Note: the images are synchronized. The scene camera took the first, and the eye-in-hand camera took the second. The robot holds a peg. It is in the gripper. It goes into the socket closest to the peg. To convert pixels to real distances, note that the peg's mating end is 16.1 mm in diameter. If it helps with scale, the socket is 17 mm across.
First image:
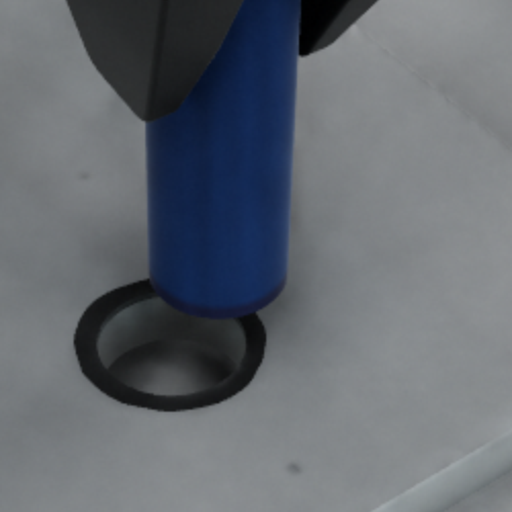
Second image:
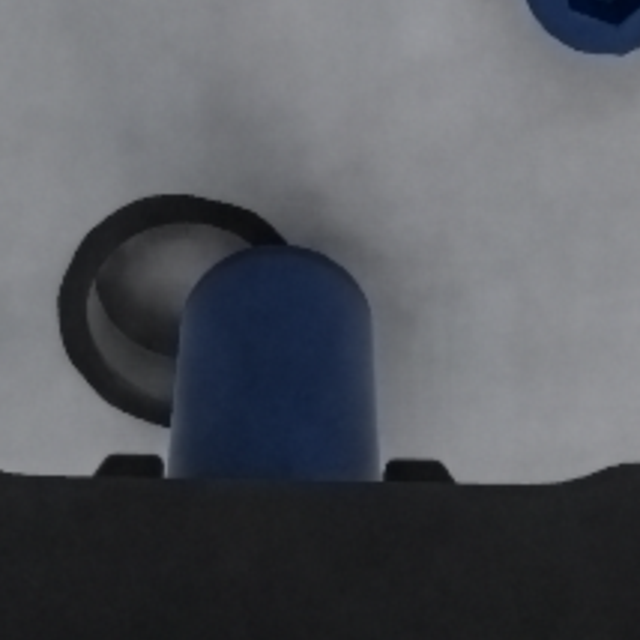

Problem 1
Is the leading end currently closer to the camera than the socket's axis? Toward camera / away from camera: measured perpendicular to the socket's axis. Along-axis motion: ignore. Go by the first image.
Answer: No
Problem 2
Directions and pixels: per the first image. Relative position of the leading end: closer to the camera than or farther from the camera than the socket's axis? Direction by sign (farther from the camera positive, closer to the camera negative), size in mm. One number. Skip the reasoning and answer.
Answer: 5.8
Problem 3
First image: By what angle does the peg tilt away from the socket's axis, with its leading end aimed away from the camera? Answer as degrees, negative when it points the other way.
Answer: 1
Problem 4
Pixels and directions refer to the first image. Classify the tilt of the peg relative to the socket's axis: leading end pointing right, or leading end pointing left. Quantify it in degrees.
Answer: 0°
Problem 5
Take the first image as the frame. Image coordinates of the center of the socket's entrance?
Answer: [172, 341]
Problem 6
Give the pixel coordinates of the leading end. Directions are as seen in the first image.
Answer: [218, 273]
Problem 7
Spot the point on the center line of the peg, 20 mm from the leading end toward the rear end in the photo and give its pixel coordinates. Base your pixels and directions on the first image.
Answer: [219, 139]
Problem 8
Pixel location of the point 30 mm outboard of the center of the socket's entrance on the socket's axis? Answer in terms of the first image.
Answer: [167, 139]
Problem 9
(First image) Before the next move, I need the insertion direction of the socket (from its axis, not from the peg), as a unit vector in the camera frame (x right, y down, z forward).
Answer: [-0.07, 0.69, 0.72]
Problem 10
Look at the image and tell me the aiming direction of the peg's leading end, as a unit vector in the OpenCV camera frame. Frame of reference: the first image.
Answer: [-0.08, 0.68, 0.72]
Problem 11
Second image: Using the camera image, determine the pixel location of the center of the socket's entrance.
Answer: [186, 314]
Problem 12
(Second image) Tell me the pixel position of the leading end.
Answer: [277, 328]
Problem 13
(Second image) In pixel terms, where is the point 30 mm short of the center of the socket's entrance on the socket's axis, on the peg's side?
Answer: [168, 498]
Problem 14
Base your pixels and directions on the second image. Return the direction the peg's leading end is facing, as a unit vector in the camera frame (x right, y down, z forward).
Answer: [-0.02, -0.30, 0.95]
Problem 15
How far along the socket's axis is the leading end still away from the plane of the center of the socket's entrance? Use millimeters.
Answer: 5.3 mm
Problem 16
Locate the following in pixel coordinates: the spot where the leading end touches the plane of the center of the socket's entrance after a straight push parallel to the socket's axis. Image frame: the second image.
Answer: [277, 299]
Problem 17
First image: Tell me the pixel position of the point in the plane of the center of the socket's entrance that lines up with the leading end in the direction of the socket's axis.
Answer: [218, 306]
